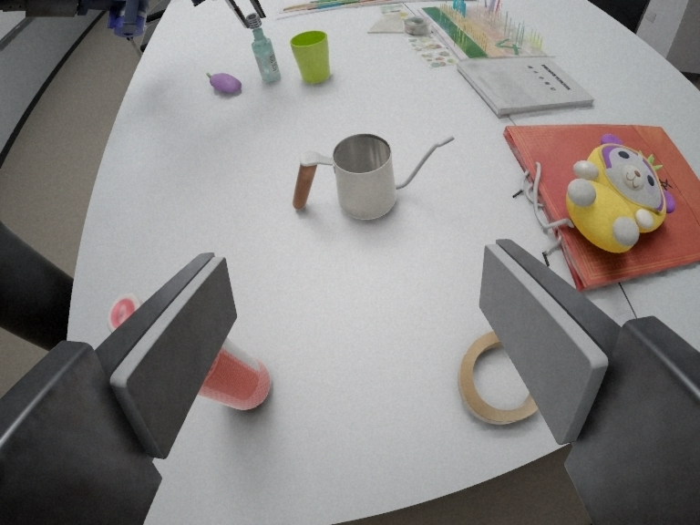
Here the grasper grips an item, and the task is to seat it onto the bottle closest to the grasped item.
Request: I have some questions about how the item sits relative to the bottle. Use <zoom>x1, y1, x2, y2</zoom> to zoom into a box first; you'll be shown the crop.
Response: <zoom>210, 0, 310, 100</zoom>
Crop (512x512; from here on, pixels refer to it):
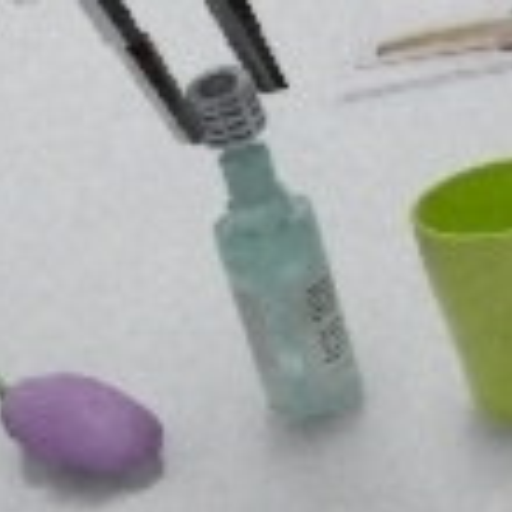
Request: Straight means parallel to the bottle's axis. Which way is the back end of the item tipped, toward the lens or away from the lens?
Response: Toward the lens
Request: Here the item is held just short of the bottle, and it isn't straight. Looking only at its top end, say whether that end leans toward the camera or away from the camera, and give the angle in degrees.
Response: Toward the camera, 19°
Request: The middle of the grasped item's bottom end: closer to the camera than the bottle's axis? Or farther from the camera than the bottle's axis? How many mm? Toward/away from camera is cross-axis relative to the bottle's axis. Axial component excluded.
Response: Unclear from this view: somewhere between 18 mm closer and 4 mm farther. A closer look or another angle would help.
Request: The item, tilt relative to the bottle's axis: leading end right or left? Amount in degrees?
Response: 3° right
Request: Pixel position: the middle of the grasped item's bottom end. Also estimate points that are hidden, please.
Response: (233, 127)
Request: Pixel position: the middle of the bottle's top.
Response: (242, 152)
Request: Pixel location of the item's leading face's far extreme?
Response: (226, 107)
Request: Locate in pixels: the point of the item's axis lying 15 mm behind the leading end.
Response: (222, 100)
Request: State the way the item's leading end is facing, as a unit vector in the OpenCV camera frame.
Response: [0.05, 0.18, 0.98]
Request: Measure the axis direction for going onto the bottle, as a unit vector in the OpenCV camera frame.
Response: [0.11, 0.48, 0.87]
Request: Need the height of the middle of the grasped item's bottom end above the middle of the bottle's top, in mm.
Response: 12
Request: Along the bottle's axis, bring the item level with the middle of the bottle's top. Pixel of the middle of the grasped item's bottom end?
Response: (240, 153)
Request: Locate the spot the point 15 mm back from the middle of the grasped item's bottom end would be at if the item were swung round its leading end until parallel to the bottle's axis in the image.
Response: (223, 93)
